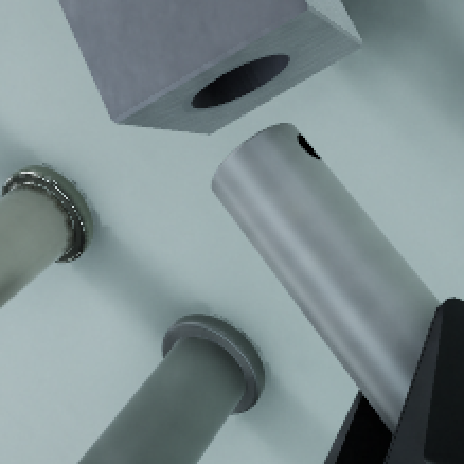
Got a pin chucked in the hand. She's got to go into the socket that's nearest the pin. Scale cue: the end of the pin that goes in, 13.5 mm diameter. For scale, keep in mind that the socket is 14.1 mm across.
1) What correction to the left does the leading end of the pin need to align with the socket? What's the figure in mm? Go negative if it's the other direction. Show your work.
Leading end at (252, 157), socket at (241, 82)
Gap along the axis ≈ 9.1 mm
Pushed straight in, it lands at (223, 96)
Its miss has a component of 22.5 px to the left
Scale that way ≈ 7.64 px/mm
Offset = 22.5 / 7.64 = 2.9 mm
So: -2.9
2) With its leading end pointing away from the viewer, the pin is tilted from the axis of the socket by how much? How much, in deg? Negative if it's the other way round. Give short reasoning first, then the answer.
If it were straight, the pin would be seen about 80° from end-on
It's seen about 70° from end-on
Its tail end leans 80 - 70 = 10° toward the viewer, so its leading end points away from the viewer
So: 10
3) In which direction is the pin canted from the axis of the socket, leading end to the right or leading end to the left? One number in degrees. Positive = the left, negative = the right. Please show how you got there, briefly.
Leading end at (252, 157)
30 mm back along its center line: (403, 348)
If it were straight, that would be at (359, 377)
The difference has a component of 50.9 px to the right
At about 8.46 px/mm, that's 50.9 / 8.46 = 6.0 mm
Its tail end leans asin(6.0 / 30) = 12° that way, so its leading end points to the left
So: 12
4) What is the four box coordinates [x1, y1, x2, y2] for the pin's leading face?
[209, 121, 294, 191]
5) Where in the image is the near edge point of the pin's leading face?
(242, 141)
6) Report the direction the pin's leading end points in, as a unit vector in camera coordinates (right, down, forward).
[-0.60, -0.70, 0.39]
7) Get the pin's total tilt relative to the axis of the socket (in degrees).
15°
